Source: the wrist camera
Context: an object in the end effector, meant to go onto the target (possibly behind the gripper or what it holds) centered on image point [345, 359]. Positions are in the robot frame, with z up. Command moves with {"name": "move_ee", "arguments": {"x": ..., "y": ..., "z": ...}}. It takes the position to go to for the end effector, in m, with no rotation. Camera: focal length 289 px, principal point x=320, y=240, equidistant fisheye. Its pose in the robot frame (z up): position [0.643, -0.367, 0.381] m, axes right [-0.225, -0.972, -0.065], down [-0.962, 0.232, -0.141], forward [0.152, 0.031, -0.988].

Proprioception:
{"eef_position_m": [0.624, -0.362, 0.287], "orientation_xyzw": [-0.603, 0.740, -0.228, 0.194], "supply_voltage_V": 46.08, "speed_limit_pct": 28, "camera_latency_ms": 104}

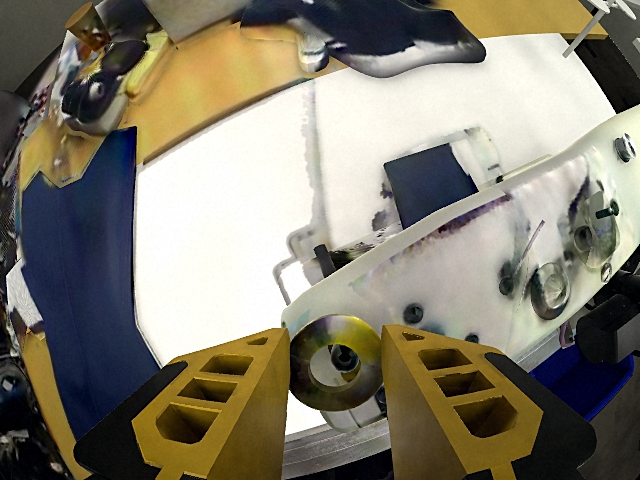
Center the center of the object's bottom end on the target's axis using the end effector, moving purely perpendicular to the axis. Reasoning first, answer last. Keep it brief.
Now at [0.624, -0.362, 0.287]
Move by [-0.003, -0.004, 0.000]
x: 0.624 - 0.003 = 0.621
y: -0.362 - 0.004 = -0.366
z: 0.287 + 0.000 = 0.287
Answer: {"name": "move_ee", "arguments": {"x": 0.621, "y": -0.366, "z": 0.287}}
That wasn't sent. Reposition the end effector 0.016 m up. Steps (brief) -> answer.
Now at [0.624, -0.362, 0.287]
Move by [0.000, 0.000, 0.016]
x: 0.624 + 0.000 = 0.624
y: -0.362 + 0.000 = -0.362
z: 0.287 + 0.016 = 0.303
Answer: {"name": "move_ee", "arguments": {"x": 0.624, "y": -0.362, "z": 0.303}}
